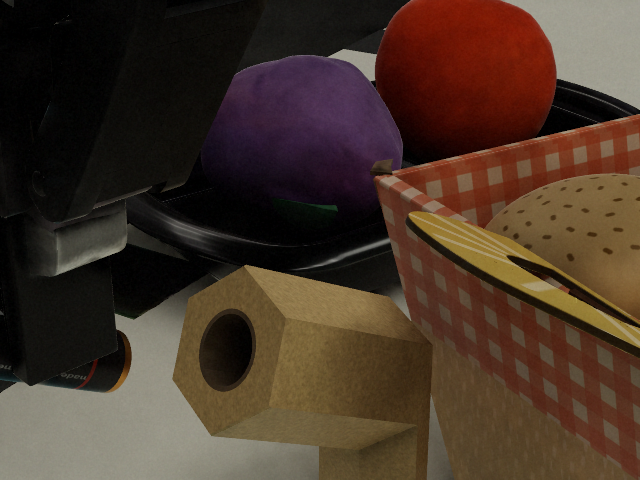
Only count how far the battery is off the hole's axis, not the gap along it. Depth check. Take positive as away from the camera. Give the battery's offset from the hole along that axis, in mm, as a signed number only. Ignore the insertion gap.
+2.8

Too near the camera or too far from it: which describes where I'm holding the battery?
Too far from it.

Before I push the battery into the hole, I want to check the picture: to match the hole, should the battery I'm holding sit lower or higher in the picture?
higher
